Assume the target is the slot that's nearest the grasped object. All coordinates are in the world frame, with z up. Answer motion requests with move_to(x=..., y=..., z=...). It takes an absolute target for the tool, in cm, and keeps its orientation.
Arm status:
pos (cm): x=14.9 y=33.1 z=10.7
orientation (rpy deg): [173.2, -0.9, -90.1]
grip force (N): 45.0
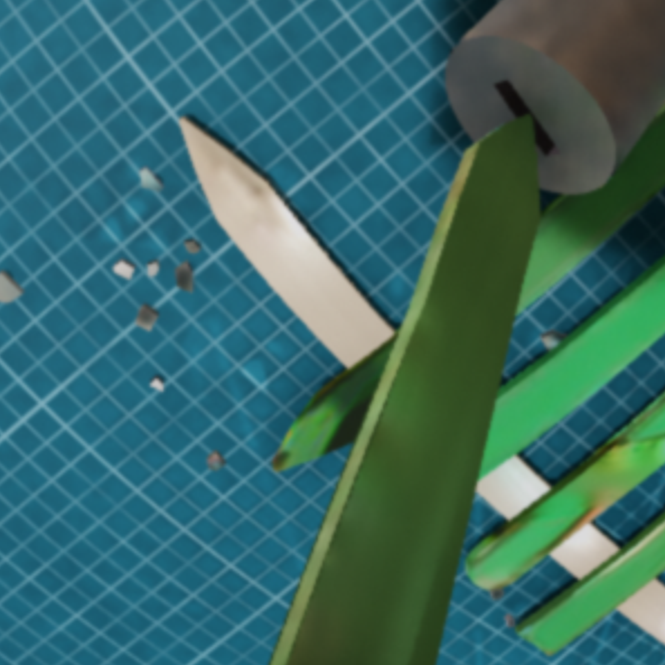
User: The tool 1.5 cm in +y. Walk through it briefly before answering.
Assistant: Now at x=14.9 y=33.1 z=10.7
Move by x=0.0 y=1.5 z=0.0
x: 14.9 + 0.0 = 14.9
y: 33.1 + 1.5 = 34.6
z: 10.7 + 0.0 = 10.7
Answer: move_to(x=14.9, y=34.6, z=10.7)
